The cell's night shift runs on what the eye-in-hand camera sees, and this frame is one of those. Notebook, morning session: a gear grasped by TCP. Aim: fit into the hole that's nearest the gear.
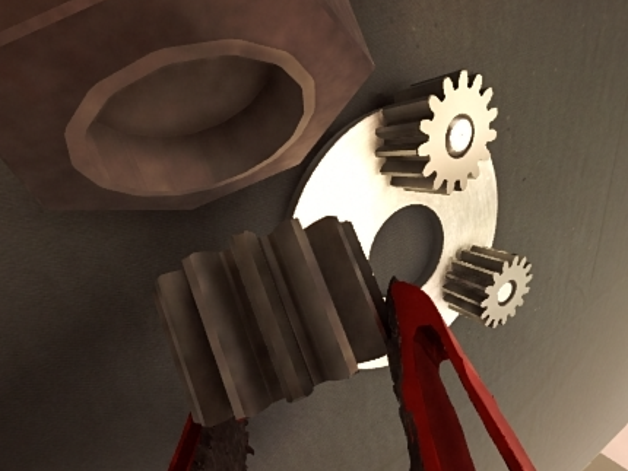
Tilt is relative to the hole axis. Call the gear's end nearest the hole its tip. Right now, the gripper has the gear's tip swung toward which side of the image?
Right

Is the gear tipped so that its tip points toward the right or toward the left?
Its tip points toward the right.

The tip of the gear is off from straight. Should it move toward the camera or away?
toward
